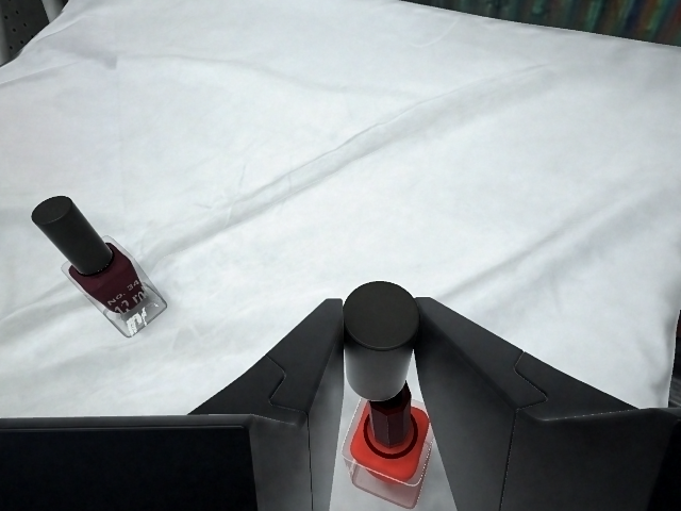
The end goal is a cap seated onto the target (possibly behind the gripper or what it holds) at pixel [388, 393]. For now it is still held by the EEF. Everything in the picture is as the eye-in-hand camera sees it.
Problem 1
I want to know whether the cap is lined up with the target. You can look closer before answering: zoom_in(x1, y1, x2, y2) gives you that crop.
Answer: zoom_in(280, 220, 490, 430)
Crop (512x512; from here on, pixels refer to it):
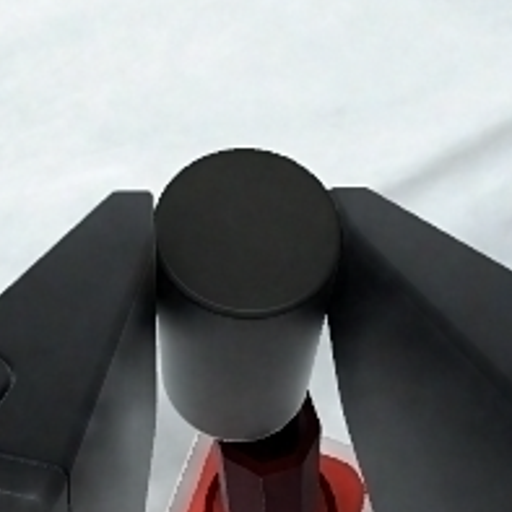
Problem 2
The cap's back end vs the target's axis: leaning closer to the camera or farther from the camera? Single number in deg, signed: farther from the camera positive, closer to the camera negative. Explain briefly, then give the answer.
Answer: Leading end at (235, 368)
30 mm back along its center line: (244, 250)
If it were straight, that would be at (222, 229)
The difference has a component of 21.3 px closer to the camera
At about 9.42 px/mm, that's 21.3 / 9.42 = 2.3 mm
Its back end leans asin(2.3 / 30) = 4° that way, so its leading end points farther from the camera
Answer: -4
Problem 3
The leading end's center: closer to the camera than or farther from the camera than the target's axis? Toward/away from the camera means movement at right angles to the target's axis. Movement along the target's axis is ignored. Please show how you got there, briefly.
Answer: Leading end at (235, 368), target at (265, 421)
Gap along the axis ≈ 6.2 mm
Pushed straight on, it lands at (237, 390)
Its miss has a component of 32.1 px farther from the camera
Scale that way ≈ 8.24 px/mm
Offset = 32.1 / 8.24 = 3.9 mm
Answer: Farther
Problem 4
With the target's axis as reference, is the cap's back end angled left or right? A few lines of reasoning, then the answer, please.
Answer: Leading end at (235, 368)
30 mm back along its center line: (244, 250)
If it were straight, that would be at (222, 229)
The difference has a component of 21.3 px right
At about 10.91 px/mm, that's 21.3 / 10.91 = 2.0 mm
Its back end leans asin(2.0 / 30) = 4° that way, so its leading end points left
Answer: Right
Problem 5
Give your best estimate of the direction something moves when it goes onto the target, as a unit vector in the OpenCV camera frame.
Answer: [0.10, 0.63, 0.77]
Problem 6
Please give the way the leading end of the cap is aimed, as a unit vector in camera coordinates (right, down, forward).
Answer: [0.04, 0.57, 0.82]
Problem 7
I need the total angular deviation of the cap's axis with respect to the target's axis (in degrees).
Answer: 6 degrees
